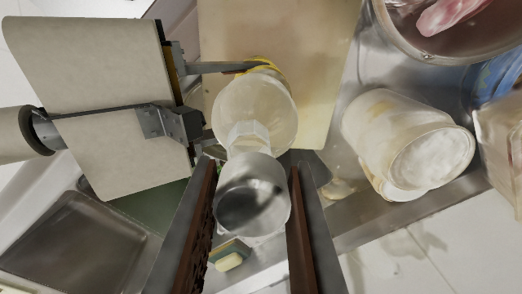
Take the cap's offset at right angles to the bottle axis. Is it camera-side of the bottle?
No.
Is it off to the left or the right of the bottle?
right
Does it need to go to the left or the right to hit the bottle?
left
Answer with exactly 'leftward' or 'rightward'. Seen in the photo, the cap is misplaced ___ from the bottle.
rightward
